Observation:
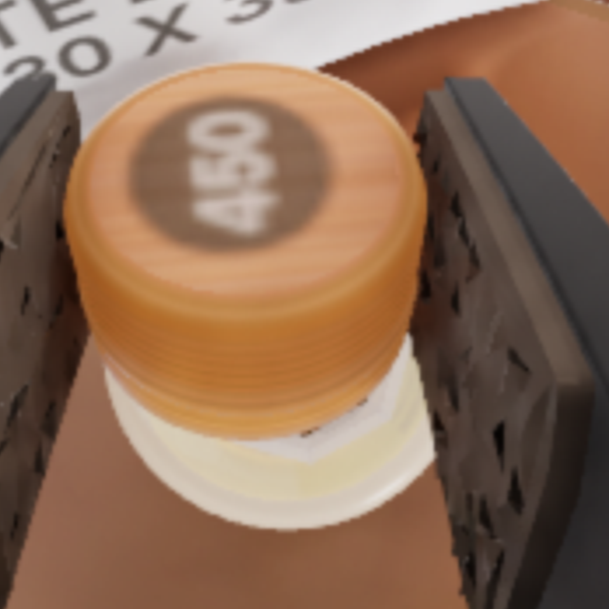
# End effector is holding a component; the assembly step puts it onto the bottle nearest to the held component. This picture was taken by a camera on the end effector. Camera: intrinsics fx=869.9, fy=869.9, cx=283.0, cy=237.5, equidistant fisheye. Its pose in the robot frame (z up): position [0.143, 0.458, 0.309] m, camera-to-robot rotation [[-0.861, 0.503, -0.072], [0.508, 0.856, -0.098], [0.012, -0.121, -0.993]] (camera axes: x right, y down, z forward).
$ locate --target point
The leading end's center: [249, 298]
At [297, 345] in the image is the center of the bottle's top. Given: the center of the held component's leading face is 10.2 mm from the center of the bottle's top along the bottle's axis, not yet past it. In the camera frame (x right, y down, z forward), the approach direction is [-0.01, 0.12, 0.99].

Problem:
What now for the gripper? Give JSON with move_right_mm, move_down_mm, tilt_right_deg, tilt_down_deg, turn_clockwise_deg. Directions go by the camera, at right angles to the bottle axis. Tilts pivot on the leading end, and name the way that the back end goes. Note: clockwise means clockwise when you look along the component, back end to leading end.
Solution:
{"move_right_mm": 5.0, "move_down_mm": 4.7, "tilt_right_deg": 0, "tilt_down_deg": 32, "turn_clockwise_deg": 0}

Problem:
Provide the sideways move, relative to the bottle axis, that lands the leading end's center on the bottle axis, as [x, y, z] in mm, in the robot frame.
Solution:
[-1.9, 6.6, 0.0]

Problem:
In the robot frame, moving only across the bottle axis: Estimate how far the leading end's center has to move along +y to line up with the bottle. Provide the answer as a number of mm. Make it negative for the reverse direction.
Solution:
7

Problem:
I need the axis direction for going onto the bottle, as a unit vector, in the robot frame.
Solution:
[0.00, 0.00, -1.00]

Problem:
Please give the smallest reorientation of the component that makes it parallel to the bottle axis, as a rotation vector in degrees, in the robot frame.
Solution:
[-28, 16, 0]
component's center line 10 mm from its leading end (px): [246, 235]
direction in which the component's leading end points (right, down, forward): [0.00, 0.63, 0.78]
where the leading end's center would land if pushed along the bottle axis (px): [252, 303]
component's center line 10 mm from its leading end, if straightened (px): [246, 292]
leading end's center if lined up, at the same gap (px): [300, 345]
